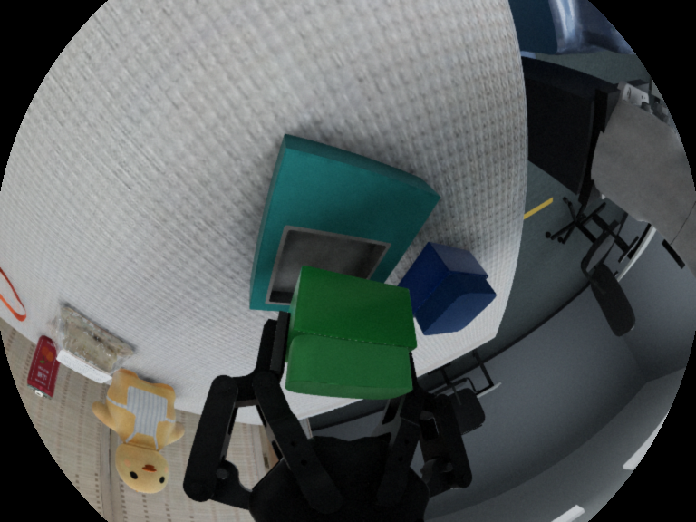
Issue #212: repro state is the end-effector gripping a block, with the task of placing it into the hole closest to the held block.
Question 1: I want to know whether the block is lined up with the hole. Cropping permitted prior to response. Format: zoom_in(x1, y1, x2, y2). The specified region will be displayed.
zoom_in(220, 200, 460, 440)
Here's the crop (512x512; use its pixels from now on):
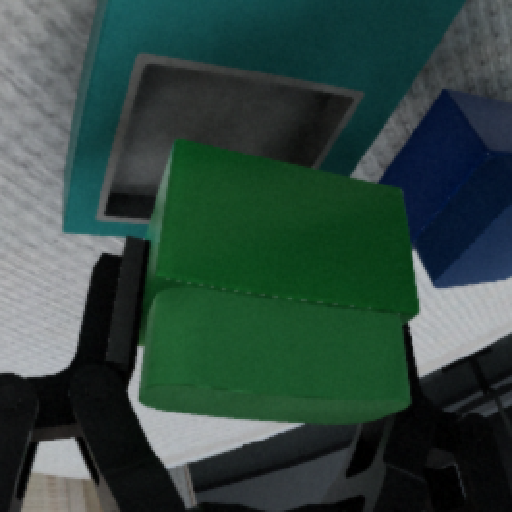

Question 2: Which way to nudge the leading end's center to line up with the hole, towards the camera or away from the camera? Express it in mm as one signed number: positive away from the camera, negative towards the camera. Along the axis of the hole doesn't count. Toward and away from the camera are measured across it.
-8.7

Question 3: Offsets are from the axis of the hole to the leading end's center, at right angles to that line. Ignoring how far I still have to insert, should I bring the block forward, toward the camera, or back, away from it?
I should bring it forward.

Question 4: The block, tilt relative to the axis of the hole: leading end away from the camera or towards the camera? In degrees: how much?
0.7° towards

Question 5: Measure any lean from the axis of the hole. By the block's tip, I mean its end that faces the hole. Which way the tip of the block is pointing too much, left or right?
It points too much to the right.

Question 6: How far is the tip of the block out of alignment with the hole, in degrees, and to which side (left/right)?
14.5 degrees, right
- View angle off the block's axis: 58.1°
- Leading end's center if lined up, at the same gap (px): (236, 216)

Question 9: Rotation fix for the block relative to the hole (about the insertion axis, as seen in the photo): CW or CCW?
CW

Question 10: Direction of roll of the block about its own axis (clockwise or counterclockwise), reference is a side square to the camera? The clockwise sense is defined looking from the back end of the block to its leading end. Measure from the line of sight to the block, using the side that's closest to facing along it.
Clockwise
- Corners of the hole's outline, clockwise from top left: (145, 61), (355, 97), (274, 226), (103, 216)

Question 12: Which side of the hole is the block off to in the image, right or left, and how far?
Right, 5.3 mm

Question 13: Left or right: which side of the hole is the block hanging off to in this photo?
right
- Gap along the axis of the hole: 22.0 mm
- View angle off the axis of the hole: 48.4°
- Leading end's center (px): (258, 227)
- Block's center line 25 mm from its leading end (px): (256, 303)
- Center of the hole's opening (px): (222, 160)
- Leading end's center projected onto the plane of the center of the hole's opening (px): (243, 173)
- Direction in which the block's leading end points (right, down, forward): [0.00, -0.73, 0.68]
